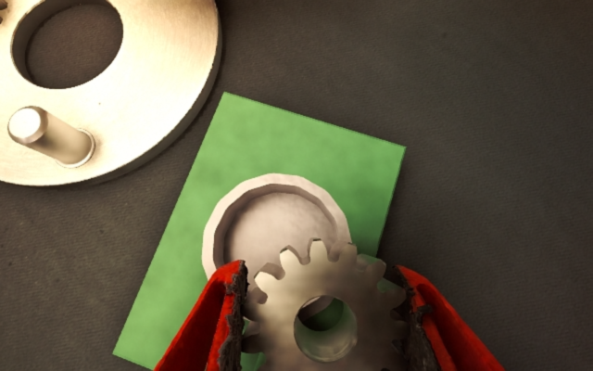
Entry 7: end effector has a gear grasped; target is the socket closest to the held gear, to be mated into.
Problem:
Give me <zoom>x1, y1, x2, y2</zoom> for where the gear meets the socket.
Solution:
<zoom>150, 31, 490, 371</zoom>
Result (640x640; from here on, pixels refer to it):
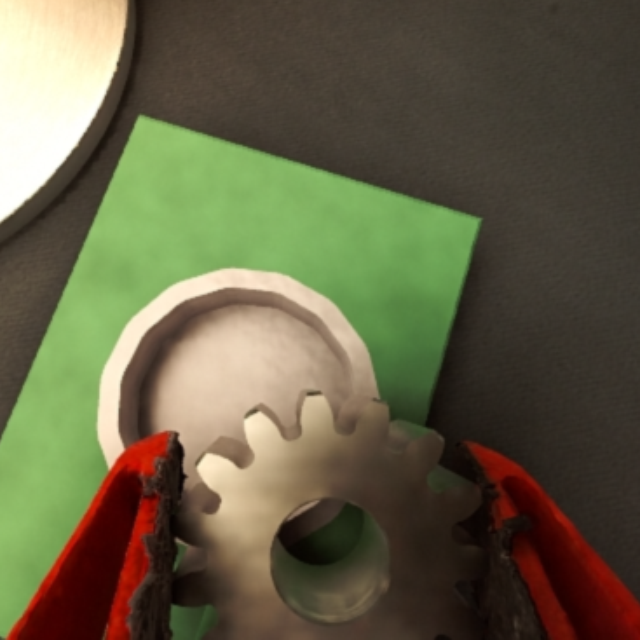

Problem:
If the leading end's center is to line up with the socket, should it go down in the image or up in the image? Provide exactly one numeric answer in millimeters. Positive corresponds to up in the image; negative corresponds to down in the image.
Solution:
19

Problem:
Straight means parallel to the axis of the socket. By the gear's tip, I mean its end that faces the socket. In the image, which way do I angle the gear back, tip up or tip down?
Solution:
Tip down

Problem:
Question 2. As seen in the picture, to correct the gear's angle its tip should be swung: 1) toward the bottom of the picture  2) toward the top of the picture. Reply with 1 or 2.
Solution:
1

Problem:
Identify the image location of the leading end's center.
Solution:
(318, 517)

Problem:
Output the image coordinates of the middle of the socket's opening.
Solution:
(238, 404)

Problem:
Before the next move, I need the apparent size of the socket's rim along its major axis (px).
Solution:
246

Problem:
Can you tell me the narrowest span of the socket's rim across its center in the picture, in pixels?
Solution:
239

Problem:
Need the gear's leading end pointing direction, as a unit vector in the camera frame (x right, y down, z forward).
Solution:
[0.01, 0.14, 0.99]

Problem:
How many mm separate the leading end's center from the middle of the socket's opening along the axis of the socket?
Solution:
Hard to tell from nearly end-on: probably 0 to 10 mm. A look from the side would settle it.

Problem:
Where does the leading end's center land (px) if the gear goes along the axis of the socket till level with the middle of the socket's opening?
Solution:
(317, 515)

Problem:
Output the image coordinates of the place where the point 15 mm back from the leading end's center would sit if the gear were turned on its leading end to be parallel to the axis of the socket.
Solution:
(323, 530)
